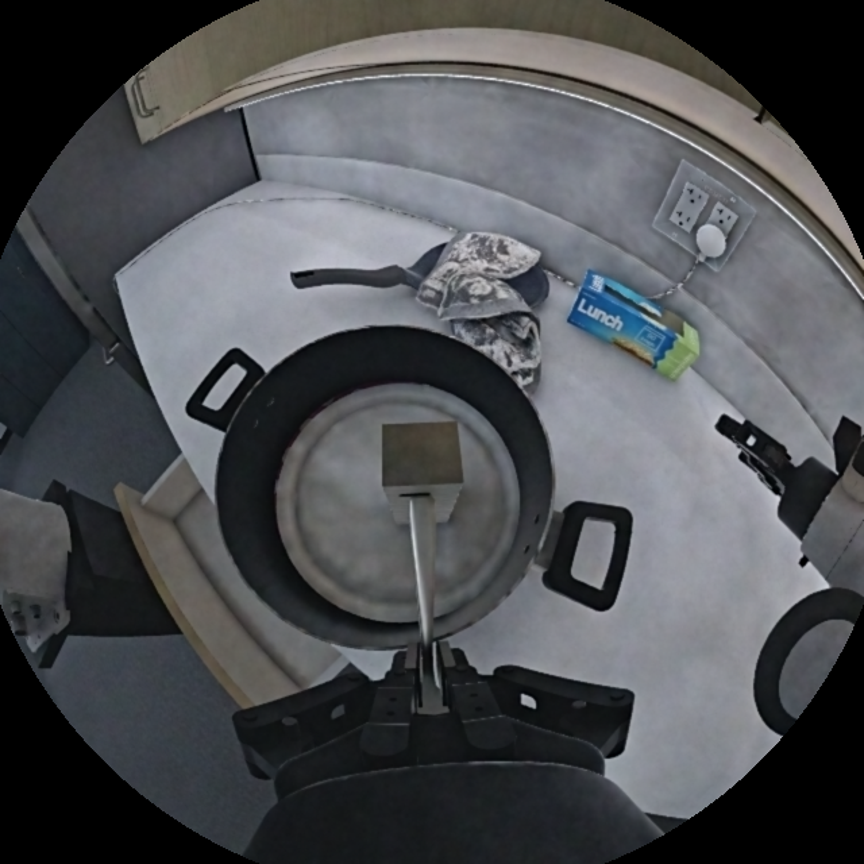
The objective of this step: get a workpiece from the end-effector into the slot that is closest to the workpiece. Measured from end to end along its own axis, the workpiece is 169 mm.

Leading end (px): (421, 495)
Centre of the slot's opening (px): (414, 494)
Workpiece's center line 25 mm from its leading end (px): (423, 541)
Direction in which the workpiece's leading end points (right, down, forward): [-0.04, -0.94, 0.33]
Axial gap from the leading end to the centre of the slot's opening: 2.0 mm
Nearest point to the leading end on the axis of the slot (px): (415, 498)
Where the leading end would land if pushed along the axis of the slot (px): (421, 492)
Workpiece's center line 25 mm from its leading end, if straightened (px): (424, 541)
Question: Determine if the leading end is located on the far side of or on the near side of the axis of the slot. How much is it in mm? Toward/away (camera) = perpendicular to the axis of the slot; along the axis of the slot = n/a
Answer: Unclear from this view: somewhere between 12.0 mm to the near side and 0.0 mm. I'd look again from closer, or from another side.
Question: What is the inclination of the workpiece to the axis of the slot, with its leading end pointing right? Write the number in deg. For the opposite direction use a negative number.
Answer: 1
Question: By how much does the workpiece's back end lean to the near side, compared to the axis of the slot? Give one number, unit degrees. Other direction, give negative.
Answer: -8
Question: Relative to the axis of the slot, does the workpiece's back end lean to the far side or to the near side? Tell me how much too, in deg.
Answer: 8° to the far side
